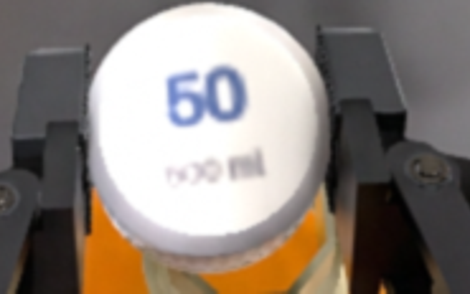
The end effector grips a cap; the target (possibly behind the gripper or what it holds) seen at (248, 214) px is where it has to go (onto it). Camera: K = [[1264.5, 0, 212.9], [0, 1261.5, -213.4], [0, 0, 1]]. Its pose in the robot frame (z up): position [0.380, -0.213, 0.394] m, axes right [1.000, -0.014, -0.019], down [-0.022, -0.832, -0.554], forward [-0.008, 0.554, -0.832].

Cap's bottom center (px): (207, 151)
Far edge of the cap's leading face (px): (205, 38)
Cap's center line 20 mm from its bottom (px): (207, 122)
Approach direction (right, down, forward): [0.02, 0.55, 0.83]
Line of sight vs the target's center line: 14.9°
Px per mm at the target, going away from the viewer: 7.0
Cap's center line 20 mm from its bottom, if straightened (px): (203, 102)
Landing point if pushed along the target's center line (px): (209, 176)
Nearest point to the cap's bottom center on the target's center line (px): (248, 192)
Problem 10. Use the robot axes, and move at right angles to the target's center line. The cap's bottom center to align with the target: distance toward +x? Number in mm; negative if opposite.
6
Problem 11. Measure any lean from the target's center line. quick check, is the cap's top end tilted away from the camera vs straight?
no
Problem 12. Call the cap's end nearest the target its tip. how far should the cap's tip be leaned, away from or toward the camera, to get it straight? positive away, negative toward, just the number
-7.3°
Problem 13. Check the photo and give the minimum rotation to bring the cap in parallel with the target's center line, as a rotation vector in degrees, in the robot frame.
[-7, -1, 0]
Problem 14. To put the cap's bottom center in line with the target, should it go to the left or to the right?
Right
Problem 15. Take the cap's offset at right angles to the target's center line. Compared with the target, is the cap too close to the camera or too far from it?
Too far
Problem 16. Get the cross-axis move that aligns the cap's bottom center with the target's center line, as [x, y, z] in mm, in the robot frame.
[5.7, -5.7, 0.0]
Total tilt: 7.4°
